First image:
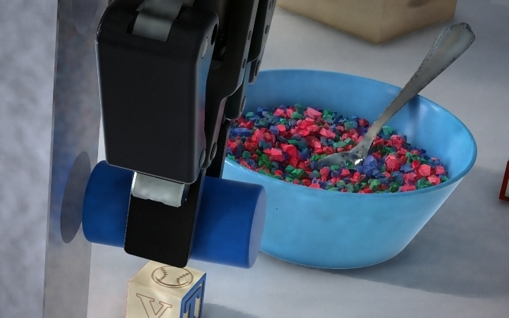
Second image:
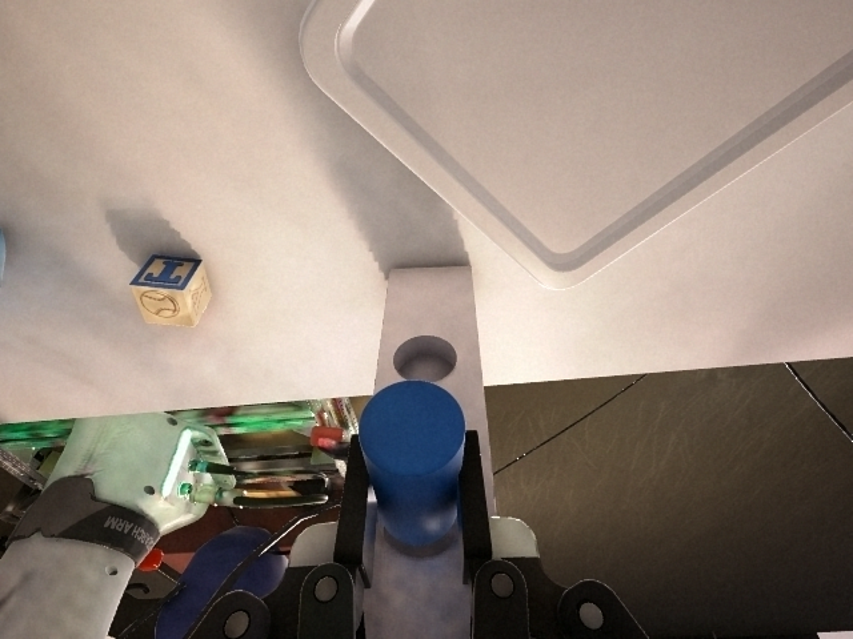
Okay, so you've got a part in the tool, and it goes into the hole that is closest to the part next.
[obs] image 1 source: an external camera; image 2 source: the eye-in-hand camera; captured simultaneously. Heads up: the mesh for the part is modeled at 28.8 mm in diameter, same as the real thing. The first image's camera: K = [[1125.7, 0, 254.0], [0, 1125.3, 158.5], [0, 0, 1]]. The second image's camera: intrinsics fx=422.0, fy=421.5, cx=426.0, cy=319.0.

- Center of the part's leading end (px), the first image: (95, 200)
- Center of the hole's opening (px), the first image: (76, 197)
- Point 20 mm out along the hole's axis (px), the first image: (131, 208)
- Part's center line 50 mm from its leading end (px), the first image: (236, 223)
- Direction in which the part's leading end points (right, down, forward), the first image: [-0.97, -0.15, 0.17]
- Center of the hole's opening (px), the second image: (421, 511)
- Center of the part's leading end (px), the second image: (418, 503)
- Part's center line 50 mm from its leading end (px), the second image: (412, 436)
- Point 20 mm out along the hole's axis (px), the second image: (417, 487)
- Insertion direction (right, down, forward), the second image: [0.06, 0.73, 0.69]
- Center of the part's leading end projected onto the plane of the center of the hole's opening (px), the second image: (419, 511)
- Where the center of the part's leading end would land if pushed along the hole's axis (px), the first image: (76, 197)
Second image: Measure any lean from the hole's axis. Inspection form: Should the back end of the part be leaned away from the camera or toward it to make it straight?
The back end should be leaned 3.2° away from the camera.
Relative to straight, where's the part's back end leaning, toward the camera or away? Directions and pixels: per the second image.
It's leaning toward the camera.
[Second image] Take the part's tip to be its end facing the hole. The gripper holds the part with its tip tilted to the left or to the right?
The tip is tilted to the left.
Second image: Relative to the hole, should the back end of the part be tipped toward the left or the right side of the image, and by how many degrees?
Toward the left side, 1.6 degrees
